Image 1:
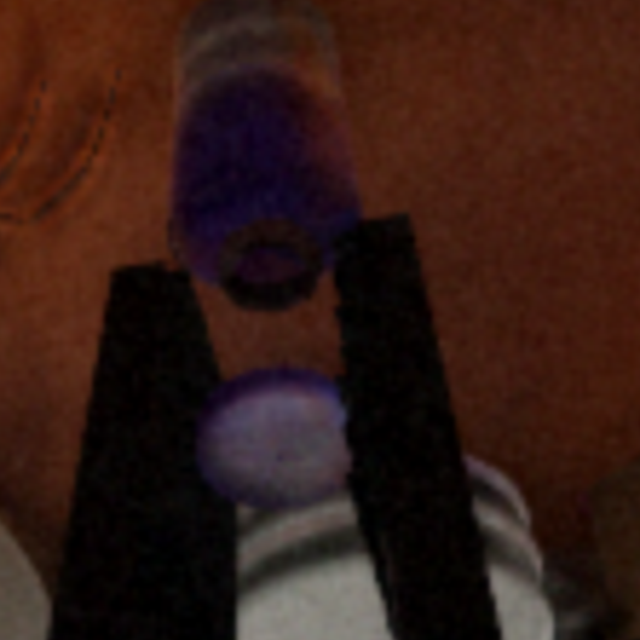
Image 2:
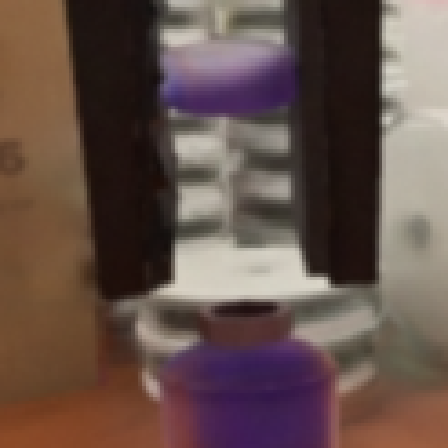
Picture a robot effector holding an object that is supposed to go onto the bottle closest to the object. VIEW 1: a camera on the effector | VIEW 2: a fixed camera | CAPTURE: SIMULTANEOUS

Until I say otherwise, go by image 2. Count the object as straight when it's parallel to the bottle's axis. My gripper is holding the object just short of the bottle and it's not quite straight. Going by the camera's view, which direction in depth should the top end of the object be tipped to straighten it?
Away from the camera
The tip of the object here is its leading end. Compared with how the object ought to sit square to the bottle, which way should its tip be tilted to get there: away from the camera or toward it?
Toward it
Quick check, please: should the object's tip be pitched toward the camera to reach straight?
Yes
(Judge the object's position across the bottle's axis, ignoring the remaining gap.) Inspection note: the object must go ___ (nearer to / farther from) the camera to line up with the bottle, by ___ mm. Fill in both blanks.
Farther from, 6.5 mm
